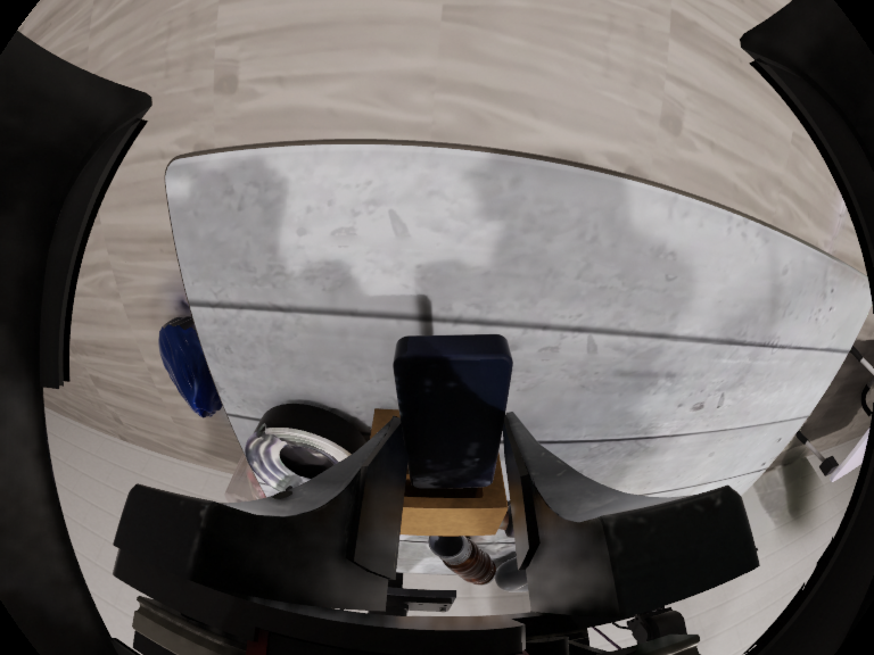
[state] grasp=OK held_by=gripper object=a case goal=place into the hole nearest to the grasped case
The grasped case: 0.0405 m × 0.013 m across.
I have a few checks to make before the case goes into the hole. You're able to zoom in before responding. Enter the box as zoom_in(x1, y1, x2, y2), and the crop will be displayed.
zoom_in(360, 270, 640, 550)
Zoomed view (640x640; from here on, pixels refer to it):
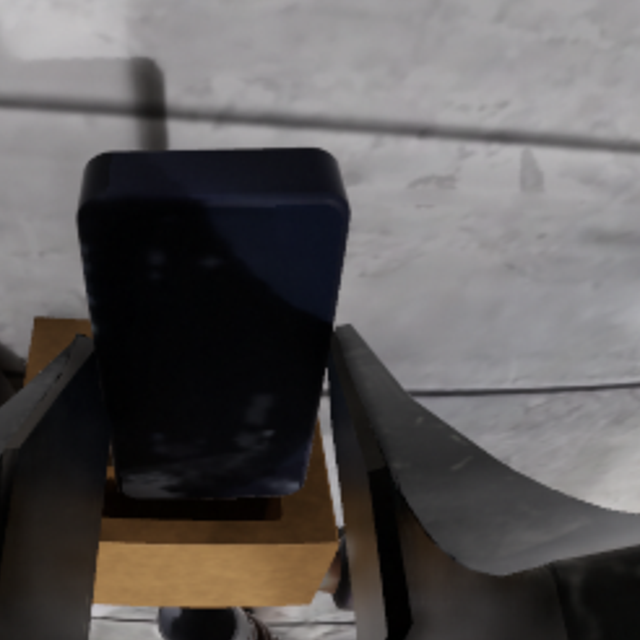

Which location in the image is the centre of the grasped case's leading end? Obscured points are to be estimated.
x=210, y=476

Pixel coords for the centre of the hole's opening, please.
x=189, y=494

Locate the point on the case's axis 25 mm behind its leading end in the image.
x=211, y=413

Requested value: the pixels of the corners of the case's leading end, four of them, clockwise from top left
x=126, y=452, x=292, y=449, x=297, y=497, x=124, y=501

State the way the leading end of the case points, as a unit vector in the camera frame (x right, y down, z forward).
[0.02, 0.82, 0.58]

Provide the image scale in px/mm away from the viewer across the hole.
3.6

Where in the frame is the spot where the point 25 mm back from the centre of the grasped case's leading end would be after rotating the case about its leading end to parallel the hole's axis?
x=222, y=409

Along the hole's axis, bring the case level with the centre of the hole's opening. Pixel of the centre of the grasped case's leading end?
x=208, y=486

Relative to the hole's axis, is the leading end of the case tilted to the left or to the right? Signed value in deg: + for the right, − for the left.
+5

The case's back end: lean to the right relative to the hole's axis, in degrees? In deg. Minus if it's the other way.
-5

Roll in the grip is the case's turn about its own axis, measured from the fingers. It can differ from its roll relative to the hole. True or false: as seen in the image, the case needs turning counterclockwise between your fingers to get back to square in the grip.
False

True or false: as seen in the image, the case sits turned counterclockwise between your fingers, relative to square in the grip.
True

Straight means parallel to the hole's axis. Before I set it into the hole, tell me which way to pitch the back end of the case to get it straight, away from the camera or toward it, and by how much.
Away from the camera by 4°

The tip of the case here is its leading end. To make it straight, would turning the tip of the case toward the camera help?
Yes

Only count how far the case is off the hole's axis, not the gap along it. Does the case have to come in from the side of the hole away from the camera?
Yes
